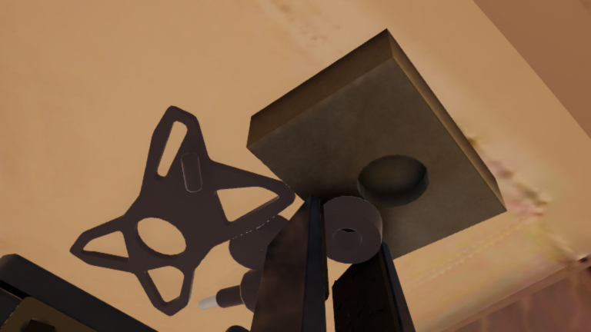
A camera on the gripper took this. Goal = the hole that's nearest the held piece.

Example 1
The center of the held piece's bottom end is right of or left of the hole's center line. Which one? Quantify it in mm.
left, 16.2 mm
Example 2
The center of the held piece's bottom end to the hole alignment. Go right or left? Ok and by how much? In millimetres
right, 16.2 mm
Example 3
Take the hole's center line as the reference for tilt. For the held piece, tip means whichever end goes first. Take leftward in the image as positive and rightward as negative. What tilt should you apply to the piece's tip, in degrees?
6°
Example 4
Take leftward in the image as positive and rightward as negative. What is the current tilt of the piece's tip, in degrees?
-6°
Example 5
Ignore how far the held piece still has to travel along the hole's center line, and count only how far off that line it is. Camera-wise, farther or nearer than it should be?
Farther
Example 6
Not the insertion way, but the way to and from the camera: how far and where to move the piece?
13.6 mm closer to the camera
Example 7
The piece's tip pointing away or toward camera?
away
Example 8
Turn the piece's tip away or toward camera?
toward
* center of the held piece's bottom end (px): [349, 221]
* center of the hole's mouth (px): [392, 182]
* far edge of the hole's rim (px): [394, 207]
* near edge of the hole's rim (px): [391, 154]
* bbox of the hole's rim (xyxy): [356, 154, 429, 207]
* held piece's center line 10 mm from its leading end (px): [347, 240]
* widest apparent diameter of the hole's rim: 73 px
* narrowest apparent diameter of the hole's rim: 52 px
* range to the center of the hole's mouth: 18.0 cm
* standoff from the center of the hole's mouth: 3.4 mm
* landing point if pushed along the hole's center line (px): [349, 214]
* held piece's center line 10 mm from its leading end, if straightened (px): [350, 242]
